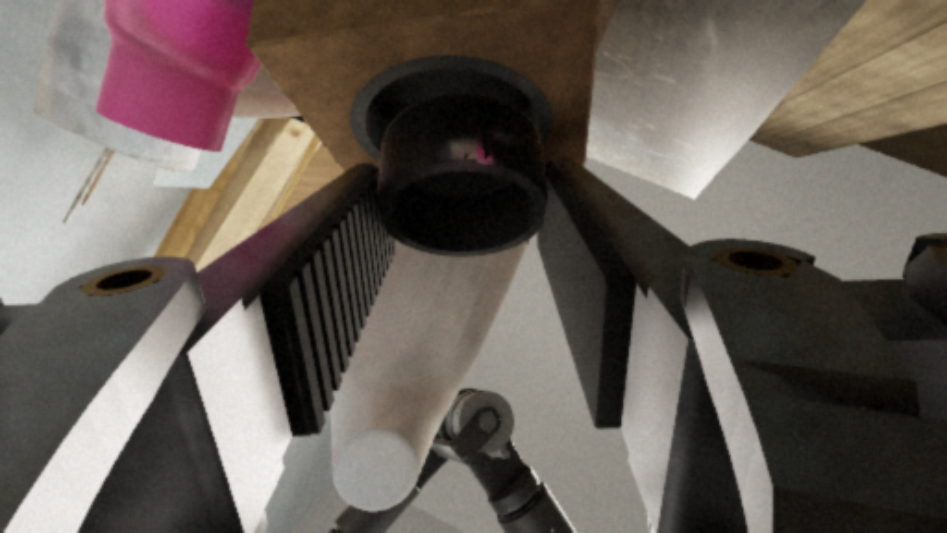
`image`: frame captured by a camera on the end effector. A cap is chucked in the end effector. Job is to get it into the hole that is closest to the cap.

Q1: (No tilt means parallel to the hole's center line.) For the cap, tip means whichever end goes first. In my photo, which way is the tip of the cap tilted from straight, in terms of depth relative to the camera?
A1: Away from the camera
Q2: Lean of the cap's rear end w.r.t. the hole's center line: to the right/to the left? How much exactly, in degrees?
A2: 0 degrees
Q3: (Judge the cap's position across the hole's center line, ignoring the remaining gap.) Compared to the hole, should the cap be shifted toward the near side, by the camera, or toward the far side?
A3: Toward the near side, 1.8 mm.
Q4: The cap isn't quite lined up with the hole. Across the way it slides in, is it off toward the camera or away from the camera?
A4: away
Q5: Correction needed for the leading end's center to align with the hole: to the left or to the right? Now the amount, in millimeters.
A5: 2.2 mm left
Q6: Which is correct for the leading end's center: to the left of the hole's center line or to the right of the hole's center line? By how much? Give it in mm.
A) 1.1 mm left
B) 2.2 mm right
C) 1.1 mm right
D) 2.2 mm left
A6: B
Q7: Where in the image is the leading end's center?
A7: (462, 150)
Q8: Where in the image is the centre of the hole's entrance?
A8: (452, 131)
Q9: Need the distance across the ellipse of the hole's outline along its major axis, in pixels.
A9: 173
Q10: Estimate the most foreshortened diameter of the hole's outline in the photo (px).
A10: 107
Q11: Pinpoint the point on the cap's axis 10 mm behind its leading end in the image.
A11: (462, 187)
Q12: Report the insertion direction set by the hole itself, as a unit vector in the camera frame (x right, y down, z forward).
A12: [-0.02, -0.93, 0.35]
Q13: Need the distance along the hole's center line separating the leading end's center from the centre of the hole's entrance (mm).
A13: 3.8
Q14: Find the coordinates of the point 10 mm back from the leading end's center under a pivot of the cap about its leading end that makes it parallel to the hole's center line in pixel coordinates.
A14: (462, 190)
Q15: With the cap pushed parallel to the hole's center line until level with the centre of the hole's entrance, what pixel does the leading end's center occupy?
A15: (462, 135)
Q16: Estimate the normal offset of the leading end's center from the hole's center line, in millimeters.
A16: 2.8
